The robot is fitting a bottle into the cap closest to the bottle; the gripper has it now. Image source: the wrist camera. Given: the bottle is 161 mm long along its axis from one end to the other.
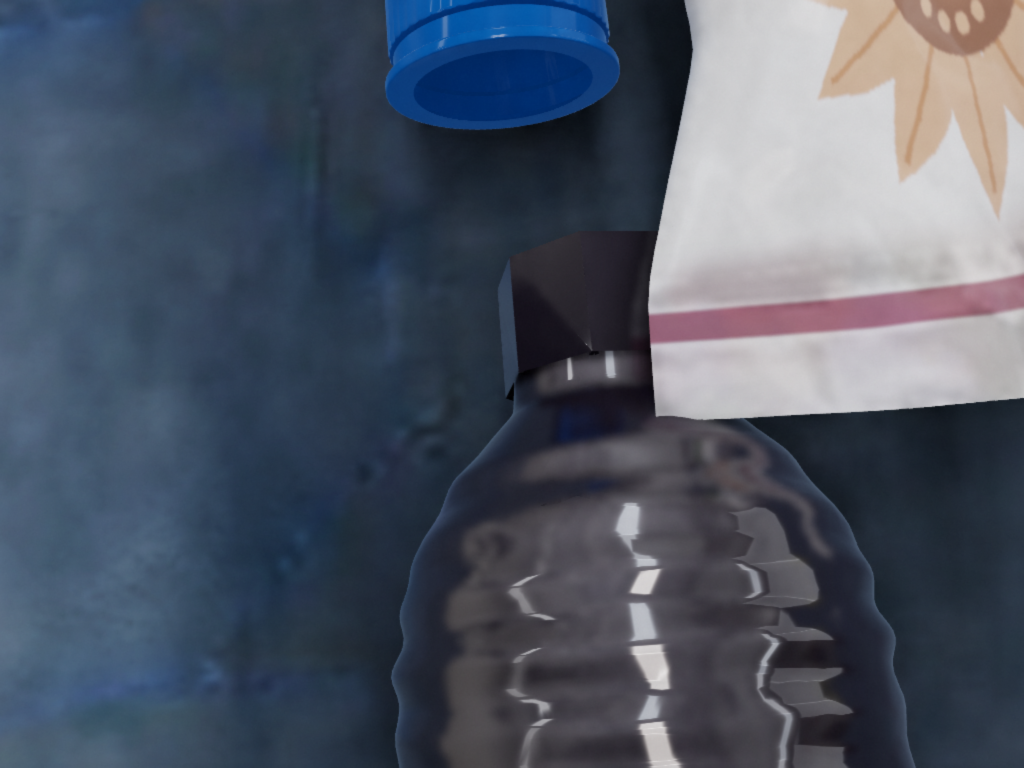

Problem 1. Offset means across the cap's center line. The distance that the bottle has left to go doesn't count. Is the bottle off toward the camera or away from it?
toward
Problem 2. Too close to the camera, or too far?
Too close.
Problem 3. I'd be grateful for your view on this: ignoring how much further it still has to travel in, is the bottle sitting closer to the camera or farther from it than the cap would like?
closer
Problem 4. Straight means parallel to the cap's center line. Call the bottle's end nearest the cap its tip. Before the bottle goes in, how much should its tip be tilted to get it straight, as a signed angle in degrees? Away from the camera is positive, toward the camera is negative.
-11°
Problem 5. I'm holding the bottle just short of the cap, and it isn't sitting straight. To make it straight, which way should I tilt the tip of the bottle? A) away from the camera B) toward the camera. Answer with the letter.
B
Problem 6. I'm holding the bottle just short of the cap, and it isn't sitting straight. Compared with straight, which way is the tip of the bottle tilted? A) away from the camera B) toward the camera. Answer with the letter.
A
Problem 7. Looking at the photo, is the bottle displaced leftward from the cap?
No
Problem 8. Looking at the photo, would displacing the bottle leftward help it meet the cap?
Yes
